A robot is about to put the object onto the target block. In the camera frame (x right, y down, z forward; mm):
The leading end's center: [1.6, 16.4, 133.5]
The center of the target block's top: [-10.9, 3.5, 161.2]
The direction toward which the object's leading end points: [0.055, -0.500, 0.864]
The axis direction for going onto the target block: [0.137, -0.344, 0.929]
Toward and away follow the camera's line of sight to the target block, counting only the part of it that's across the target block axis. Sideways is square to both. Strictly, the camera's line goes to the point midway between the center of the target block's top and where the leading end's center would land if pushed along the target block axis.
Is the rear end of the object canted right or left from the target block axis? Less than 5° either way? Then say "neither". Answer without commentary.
Right
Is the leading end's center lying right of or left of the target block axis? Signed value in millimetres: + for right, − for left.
16
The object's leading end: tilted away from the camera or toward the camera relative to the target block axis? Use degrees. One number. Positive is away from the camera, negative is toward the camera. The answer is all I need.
-7
